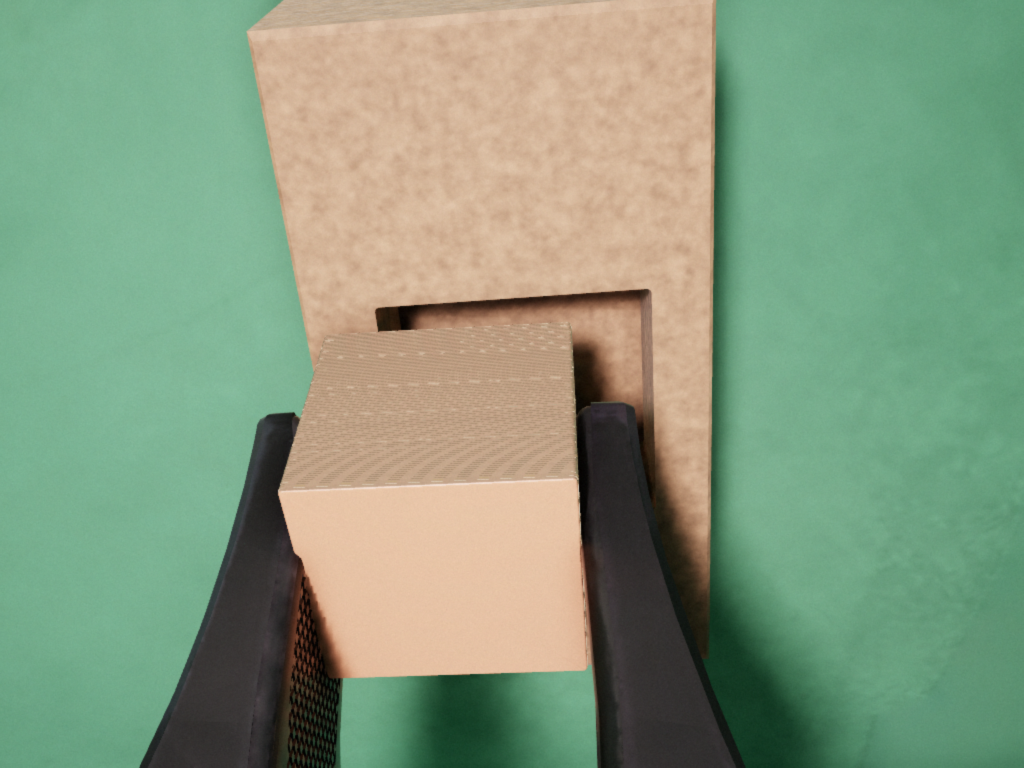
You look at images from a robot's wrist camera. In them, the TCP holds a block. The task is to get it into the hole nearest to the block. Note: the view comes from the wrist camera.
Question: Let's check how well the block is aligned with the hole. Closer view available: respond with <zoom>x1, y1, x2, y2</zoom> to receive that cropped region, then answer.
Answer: <zoom>230, 0, 850, 620</zoom>
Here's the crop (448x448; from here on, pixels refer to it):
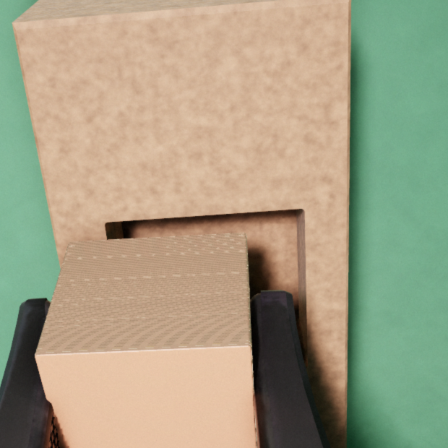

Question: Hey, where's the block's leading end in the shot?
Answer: [165, 304]

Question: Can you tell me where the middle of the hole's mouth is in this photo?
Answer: [211, 299]

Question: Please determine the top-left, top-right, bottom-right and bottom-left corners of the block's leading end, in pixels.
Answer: [68, 240], [246, 231], [253, 361], [95, 368]

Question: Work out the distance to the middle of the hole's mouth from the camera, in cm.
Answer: 14.2 cm

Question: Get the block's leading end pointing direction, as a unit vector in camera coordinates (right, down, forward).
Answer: [0.02, -0.58, 0.81]

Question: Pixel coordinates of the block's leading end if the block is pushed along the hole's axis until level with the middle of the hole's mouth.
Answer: [166, 295]

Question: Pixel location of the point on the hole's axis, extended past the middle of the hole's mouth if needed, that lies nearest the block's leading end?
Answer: [211, 308]

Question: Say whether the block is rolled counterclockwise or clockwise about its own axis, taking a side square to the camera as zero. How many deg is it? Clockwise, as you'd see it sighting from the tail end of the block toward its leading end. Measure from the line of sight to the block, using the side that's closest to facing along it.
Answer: counterclockwise, 11°

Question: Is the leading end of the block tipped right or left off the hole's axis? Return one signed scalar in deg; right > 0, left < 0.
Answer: 0

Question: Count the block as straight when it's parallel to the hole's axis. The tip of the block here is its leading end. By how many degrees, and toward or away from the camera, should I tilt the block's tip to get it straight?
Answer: 7 degrees, away from the camera.

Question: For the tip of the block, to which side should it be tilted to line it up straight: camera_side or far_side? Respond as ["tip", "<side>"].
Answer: ["tip", "far_side"]

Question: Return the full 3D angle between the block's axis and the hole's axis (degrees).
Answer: 7°
